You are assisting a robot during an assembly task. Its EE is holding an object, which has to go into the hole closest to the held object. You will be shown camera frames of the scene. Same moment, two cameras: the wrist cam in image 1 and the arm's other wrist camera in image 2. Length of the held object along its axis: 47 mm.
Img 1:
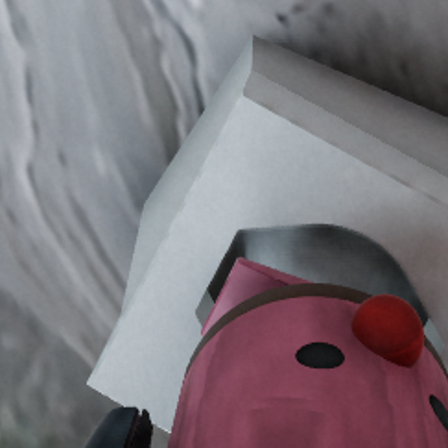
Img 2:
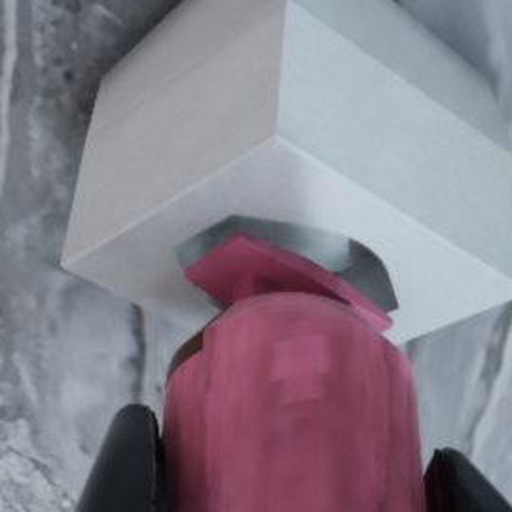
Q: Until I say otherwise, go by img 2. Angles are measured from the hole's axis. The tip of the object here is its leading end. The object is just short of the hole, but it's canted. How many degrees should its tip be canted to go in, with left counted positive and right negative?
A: -2.6°
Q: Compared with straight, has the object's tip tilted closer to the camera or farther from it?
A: Farther from the camera.
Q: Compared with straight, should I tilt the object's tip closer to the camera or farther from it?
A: Closer to the camera.
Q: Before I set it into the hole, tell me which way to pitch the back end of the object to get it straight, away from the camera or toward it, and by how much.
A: Away from the camera by 7.4°
